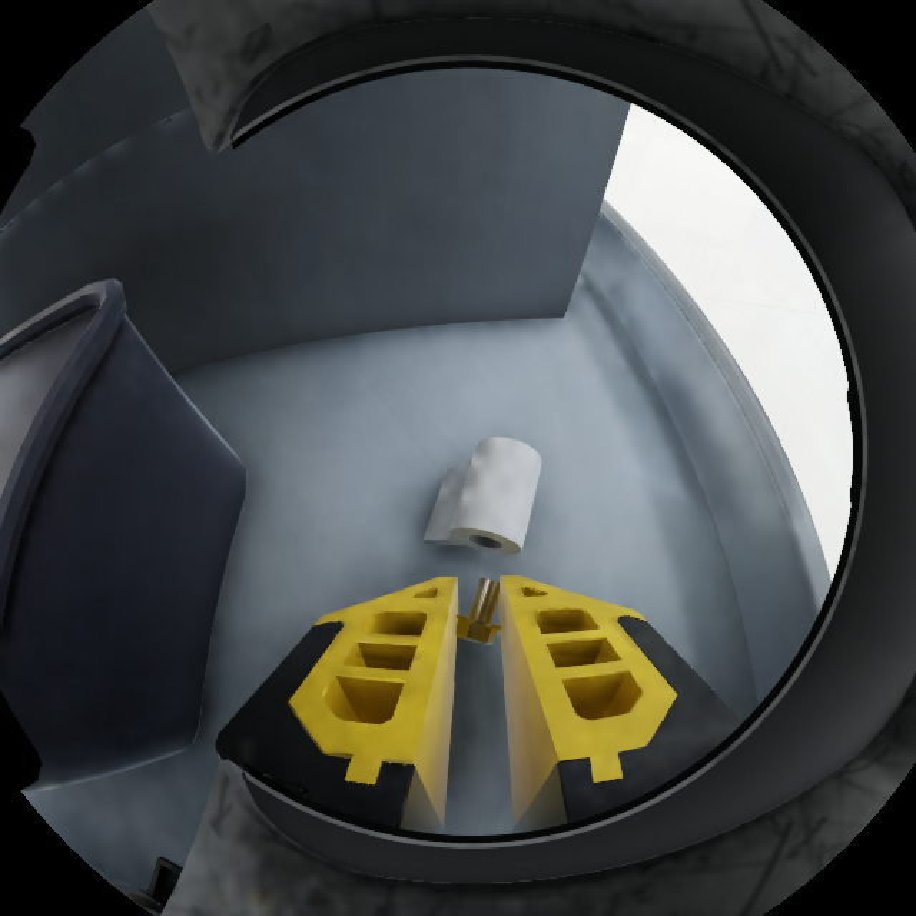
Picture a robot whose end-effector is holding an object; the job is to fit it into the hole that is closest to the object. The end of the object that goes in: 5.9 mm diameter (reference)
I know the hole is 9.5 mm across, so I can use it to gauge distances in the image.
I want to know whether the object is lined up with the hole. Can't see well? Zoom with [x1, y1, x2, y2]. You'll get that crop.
[380, 490, 560, 670]
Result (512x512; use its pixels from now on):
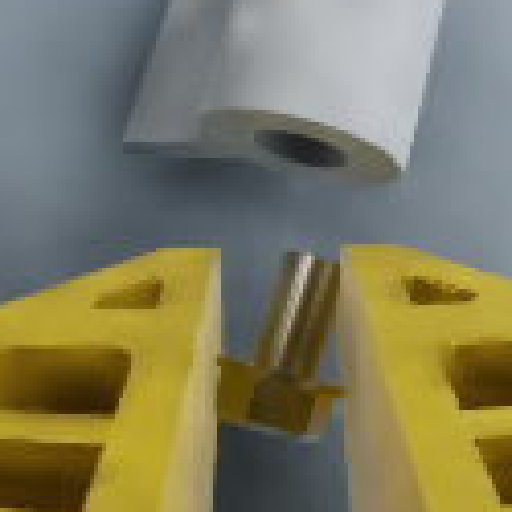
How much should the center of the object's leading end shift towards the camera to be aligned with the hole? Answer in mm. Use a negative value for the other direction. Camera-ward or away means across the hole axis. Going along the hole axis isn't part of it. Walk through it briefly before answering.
Leading end at (315, 259), hole at (299, 149)
Gap along the axis ≈ 9.6 mm
Pushed straight in, it lands at (341, 165)
Its miss has a component of 4.9 px further from the camera
Scale that way ≈ 2.86 px/mm
Offset = 4.9 / 2.86 = 1.7 mm
Answer: 1.7
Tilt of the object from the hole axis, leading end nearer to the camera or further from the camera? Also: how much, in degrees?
nearer, 5 degrees
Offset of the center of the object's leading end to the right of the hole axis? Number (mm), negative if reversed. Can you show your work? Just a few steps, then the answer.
Leading end at (315, 259), hole at (299, 149)
Gap along the axis ≈ 9.6 mm
Pushed straight in, it lands at (341, 165)
Its miss has a component of 44.3 px to the right
Scale that way ≈ 10.53 px/mm
Offset = 44.3 / 10.53 = 4.2 mm
Answer: 4.2
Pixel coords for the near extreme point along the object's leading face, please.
(316, 256)
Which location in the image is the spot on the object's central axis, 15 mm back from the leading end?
(270, 412)
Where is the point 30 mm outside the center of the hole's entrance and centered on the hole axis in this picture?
(208, 455)
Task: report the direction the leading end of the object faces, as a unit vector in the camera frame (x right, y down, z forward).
[0.28, -0.88, 0.37]
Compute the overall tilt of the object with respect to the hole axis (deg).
5 degrees
